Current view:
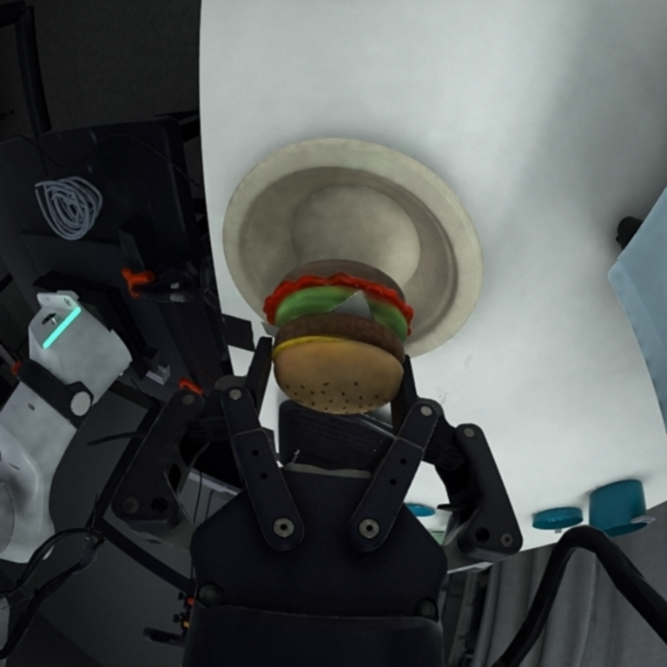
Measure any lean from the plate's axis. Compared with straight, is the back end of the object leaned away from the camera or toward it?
Away from the camera
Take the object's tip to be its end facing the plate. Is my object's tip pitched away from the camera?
No.
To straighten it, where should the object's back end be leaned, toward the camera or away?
It should be leaned toward the camera.
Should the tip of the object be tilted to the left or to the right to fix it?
The tip should be tilted to the right.
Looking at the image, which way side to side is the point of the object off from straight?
Left
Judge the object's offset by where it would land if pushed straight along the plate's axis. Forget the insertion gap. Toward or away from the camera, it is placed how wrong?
Too far away from the camera
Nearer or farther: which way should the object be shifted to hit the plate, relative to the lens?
Nearer
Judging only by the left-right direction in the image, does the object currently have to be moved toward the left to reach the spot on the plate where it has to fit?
Yes
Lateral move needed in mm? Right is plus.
-3.2 mm
